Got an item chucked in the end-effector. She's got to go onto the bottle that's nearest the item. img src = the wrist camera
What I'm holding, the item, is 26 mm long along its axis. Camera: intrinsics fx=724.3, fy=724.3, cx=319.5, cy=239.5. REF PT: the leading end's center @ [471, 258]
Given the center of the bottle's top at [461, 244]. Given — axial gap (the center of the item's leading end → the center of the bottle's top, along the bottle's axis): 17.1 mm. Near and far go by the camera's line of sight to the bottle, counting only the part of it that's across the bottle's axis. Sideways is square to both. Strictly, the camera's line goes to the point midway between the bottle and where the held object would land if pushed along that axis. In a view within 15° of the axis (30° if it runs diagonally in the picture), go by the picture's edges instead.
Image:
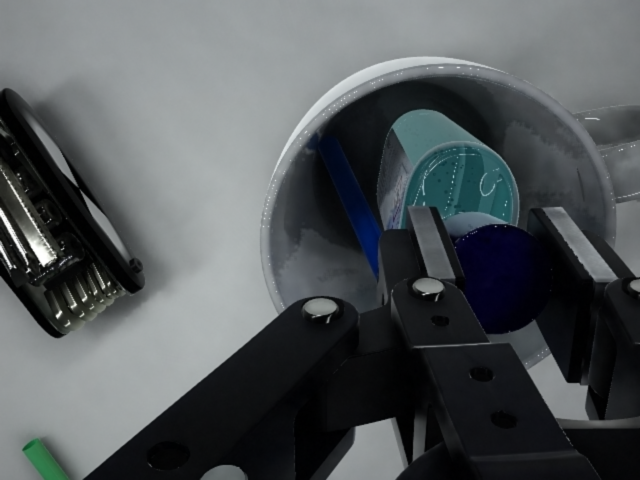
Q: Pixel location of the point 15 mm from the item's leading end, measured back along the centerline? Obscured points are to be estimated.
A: [485, 270]

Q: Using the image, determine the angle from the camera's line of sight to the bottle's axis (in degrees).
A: 20

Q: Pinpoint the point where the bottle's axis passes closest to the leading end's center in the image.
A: [474, 265]

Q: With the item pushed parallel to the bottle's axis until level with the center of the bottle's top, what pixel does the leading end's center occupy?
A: [458, 237]

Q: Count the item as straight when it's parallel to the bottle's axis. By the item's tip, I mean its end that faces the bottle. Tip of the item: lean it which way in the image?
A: Right

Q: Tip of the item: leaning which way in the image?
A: Left

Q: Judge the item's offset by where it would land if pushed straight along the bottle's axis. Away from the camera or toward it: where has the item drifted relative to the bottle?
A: Toward it

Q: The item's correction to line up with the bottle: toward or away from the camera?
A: Away

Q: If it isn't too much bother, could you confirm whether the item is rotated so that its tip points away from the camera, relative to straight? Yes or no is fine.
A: Yes
